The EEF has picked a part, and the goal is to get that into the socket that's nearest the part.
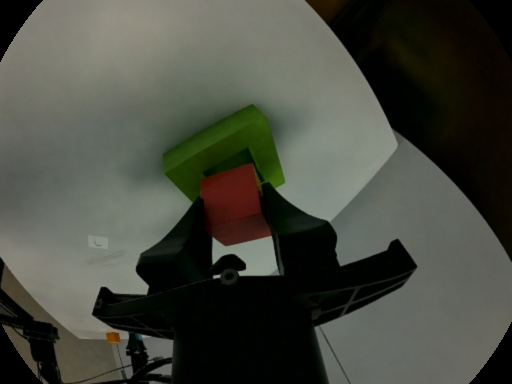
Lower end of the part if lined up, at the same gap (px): (238, 185)
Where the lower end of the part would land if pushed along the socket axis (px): (231, 178)
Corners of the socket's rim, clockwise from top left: (198, 174), (250, 145), (265, 180), (222, 204)
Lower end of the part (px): (235, 186)
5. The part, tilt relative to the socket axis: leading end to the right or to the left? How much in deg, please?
15.9° right
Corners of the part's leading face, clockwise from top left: (200, 178), (252, 162), (265, 192), (222, 204)
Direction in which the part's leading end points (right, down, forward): [-0.15, -0.81, 0.57]
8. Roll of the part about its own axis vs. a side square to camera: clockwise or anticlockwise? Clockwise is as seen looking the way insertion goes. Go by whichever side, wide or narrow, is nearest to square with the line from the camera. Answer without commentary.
Anticlockwise
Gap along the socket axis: 9.7 mm
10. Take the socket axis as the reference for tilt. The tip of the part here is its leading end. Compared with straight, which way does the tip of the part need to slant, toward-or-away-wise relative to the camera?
Away from the camera
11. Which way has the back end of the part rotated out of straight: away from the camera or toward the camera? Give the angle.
Away from the camera, 2.8°
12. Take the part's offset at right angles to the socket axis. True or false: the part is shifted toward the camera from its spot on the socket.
True
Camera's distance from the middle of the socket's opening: 16.4 cm
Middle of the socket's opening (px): (234, 177)
